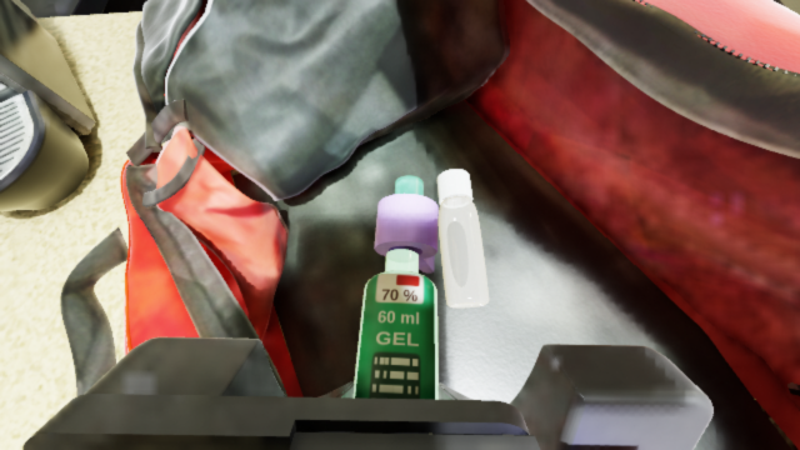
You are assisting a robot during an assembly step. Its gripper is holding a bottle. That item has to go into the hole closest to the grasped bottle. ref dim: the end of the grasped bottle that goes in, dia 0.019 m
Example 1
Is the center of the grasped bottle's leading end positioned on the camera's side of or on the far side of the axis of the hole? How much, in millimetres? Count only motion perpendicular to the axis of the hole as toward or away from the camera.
Can't tell exactly from this view: somewhere between 4.0 mm to the camera's side and 7.0 mm to the far side. A closer look or another angle would help.
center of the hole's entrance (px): (405, 251)
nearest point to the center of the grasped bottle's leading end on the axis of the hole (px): (405, 254)
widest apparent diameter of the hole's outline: 34 px
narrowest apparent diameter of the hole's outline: 10 px
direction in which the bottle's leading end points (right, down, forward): [0.05, -0.86, 0.51]

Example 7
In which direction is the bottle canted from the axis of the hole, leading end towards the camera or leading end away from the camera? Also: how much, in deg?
9 degrees away

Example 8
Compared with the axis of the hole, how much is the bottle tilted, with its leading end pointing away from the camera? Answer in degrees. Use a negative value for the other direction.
+9
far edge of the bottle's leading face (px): (402, 262)

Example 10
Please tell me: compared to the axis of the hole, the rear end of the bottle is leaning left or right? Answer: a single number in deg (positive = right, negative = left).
0
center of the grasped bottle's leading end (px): (402, 256)

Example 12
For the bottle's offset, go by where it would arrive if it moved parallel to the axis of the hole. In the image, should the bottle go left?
No

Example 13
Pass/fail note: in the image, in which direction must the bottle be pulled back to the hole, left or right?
Right
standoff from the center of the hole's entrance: 2.0 mm
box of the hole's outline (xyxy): [388, 245, 422, 256]
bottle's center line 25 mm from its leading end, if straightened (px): (400, 299)
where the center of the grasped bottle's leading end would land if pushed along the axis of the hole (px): (402, 253)
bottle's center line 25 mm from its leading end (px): (400, 298)
